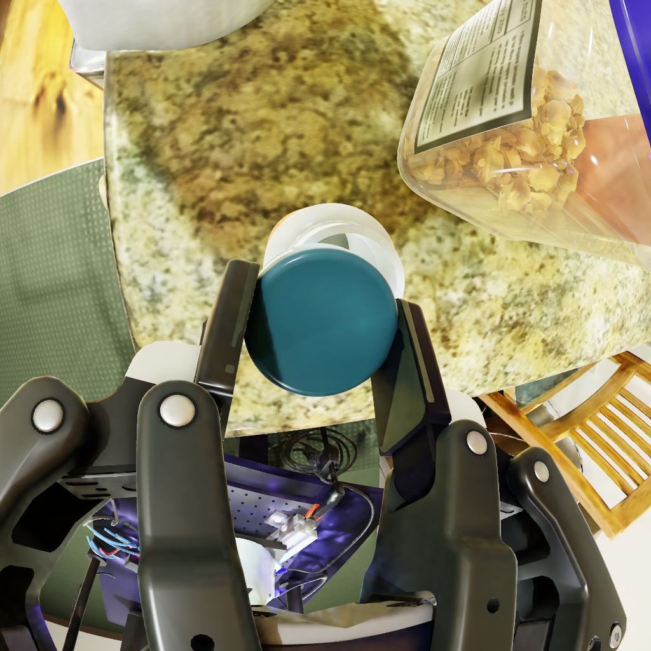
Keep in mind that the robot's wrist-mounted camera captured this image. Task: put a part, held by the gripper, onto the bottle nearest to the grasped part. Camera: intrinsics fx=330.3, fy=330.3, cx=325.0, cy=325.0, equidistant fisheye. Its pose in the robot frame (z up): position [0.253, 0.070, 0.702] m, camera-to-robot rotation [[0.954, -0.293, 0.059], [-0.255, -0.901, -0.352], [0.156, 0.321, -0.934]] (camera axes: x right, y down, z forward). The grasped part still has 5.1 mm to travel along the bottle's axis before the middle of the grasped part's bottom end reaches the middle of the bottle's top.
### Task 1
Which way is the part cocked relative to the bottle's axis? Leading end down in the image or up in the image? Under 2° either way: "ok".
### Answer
ok
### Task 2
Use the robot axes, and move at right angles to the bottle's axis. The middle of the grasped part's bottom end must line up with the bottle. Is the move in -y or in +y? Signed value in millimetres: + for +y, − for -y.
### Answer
3.4
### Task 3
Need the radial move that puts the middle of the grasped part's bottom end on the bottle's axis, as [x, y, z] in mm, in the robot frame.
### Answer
[11.0, 3.4, 0.0]
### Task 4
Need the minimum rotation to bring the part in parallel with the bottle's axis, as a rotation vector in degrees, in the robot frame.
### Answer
[-1, 0, 0]
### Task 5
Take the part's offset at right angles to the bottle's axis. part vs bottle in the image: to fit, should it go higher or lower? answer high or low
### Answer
high
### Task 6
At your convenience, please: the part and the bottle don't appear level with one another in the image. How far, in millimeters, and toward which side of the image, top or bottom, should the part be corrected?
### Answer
Toward the top, 6.1 mm
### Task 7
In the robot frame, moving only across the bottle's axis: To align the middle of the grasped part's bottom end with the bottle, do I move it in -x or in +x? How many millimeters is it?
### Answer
11.0 mm +x
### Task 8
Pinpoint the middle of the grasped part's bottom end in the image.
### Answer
(316, 312)
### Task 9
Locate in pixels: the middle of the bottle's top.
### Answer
(347, 286)
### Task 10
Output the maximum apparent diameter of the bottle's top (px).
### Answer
123
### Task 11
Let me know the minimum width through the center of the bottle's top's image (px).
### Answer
117
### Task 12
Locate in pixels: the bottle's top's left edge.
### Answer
(284, 288)
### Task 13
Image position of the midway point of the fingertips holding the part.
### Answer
(320, 303)
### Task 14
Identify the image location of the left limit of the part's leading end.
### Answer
(246, 316)
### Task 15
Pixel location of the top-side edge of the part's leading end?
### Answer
(315, 242)
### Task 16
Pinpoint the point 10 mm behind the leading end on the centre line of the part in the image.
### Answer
(321, 324)
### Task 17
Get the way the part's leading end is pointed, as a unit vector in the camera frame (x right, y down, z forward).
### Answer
[-0.16, -0.33, 0.93]
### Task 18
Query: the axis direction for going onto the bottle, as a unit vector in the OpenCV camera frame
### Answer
[-0.16, -0.32, 0.93]
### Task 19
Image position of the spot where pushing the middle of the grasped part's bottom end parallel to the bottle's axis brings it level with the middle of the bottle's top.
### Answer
(314, 307)
